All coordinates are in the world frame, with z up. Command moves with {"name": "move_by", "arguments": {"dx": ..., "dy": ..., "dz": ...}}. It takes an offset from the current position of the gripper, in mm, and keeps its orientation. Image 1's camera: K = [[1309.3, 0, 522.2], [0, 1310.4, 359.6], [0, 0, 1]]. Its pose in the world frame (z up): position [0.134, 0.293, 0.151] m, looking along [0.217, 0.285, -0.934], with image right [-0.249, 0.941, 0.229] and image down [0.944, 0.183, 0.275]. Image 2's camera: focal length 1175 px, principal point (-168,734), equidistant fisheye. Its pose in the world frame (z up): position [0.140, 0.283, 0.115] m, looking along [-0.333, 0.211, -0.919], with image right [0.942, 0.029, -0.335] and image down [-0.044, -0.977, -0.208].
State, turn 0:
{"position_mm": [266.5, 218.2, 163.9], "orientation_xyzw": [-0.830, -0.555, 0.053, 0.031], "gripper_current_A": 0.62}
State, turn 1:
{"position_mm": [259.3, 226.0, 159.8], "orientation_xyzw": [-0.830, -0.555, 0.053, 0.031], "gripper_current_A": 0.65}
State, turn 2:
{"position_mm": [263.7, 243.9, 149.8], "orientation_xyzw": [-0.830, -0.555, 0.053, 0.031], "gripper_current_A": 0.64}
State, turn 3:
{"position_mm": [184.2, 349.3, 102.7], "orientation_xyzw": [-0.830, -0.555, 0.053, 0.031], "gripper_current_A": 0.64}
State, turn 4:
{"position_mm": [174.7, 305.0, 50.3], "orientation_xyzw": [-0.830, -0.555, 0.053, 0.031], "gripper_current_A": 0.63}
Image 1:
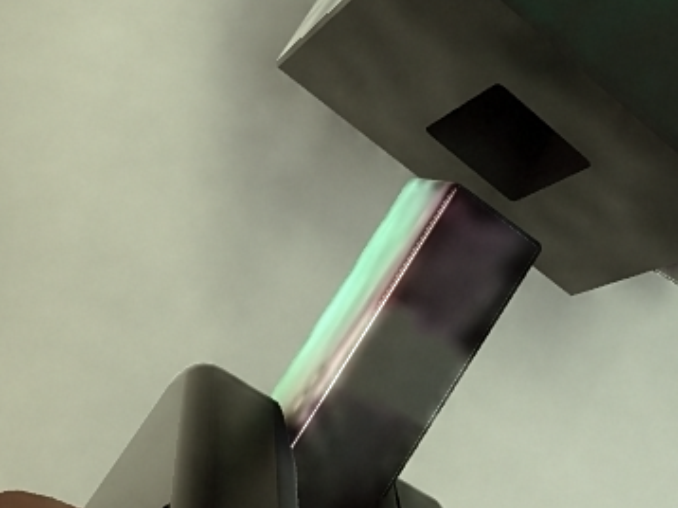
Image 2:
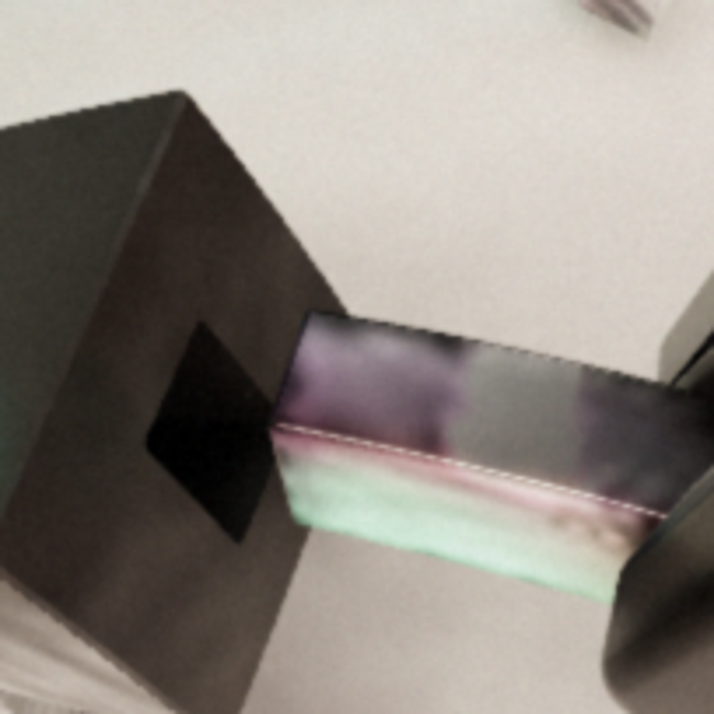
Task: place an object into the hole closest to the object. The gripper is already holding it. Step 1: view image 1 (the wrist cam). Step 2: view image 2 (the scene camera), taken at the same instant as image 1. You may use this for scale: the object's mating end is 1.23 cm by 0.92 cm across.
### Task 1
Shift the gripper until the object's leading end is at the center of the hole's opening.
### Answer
{"name": "move_by", "arguments": {"dx": -4.9, "dy": 3.0, "dz": -7.6}}
